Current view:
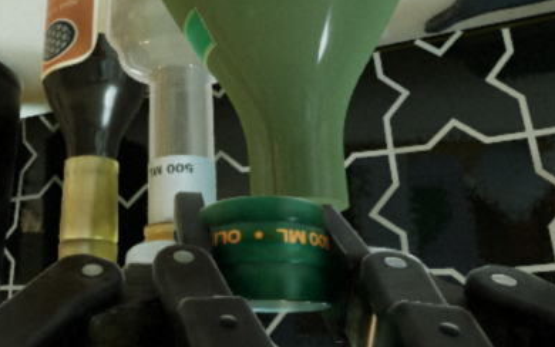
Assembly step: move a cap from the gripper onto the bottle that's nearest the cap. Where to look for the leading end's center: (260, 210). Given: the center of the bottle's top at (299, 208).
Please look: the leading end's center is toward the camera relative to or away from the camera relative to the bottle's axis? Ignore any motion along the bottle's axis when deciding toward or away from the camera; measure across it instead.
Toward
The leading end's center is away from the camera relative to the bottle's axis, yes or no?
No
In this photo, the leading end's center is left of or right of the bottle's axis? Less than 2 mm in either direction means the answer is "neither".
Left
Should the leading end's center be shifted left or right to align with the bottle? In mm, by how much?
10 mm right
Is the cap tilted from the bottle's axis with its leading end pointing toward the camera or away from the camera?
Away
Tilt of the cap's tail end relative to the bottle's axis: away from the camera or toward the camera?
Toward
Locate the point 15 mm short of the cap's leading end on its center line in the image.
(263, 271)
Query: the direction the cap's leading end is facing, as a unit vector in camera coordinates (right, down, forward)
[0.03, -0.93, 0.37]
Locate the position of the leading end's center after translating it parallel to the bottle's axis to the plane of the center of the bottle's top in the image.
(260, 198)
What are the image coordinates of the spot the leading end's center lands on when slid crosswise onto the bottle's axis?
(300, 219)
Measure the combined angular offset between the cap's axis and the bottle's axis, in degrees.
2
